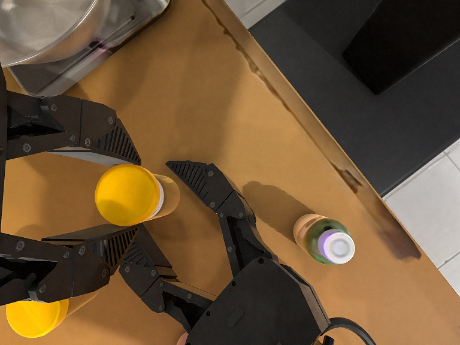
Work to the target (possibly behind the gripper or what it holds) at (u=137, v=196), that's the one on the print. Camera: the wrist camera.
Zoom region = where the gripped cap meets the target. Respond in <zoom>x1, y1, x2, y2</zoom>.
<zoom>110, 140, 210, 240</zoom>
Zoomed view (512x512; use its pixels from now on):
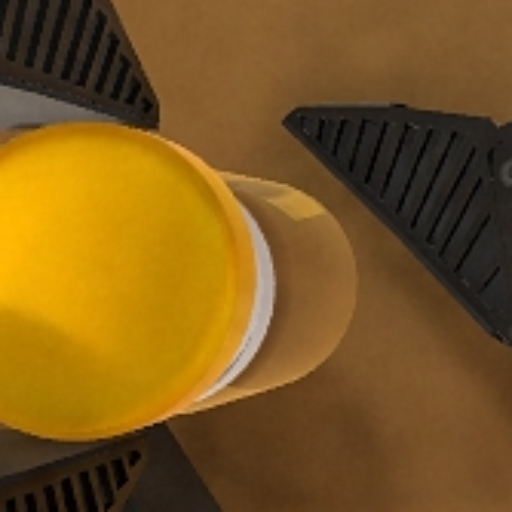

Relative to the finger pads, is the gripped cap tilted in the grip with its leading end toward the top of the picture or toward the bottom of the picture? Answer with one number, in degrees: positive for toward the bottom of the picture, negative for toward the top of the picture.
1
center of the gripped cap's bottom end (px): (108, 279)
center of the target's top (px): (139, 289)
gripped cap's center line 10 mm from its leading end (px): (81, 279)
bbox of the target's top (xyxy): [20, 168, 259, 412]
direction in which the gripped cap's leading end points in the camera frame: [0.01, 0.09, 1.00]
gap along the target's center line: 13.1 mm
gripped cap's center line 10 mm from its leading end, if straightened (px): (78, 280)
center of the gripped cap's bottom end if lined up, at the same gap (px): (104, 291)
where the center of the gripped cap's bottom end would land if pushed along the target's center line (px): (142, 278)
